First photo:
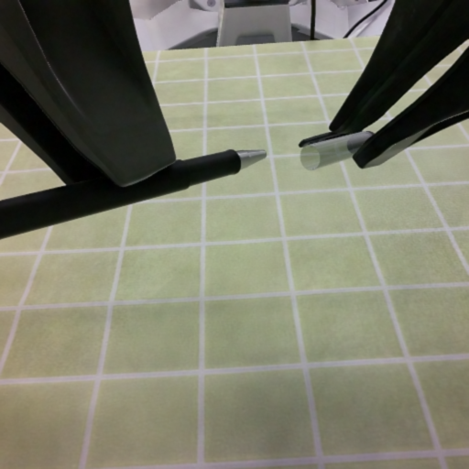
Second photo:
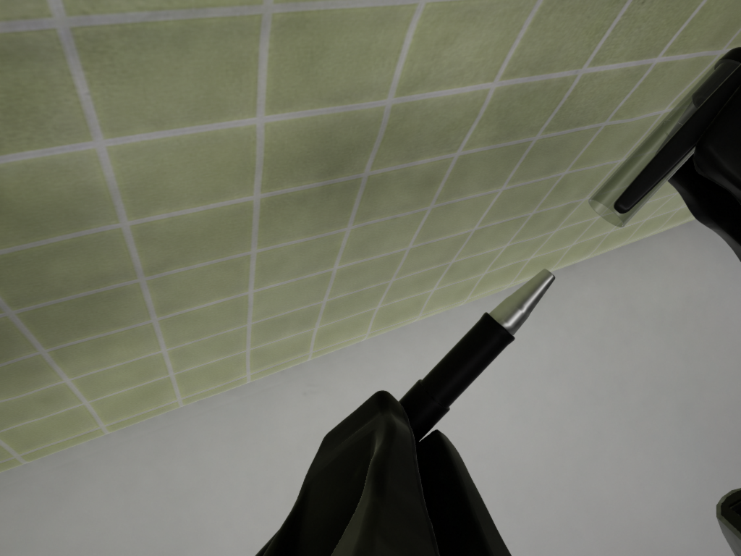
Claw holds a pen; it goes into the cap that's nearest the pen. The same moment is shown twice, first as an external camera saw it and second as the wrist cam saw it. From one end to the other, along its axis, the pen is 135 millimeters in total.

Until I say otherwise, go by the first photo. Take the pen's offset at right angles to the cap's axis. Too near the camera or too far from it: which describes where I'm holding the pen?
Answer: Too far from it.
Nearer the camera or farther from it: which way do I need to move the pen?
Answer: Nearer the camera.
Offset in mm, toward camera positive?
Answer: -5 mm
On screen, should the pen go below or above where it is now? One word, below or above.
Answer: below
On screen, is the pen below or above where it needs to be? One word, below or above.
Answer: above
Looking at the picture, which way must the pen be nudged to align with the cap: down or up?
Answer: Down
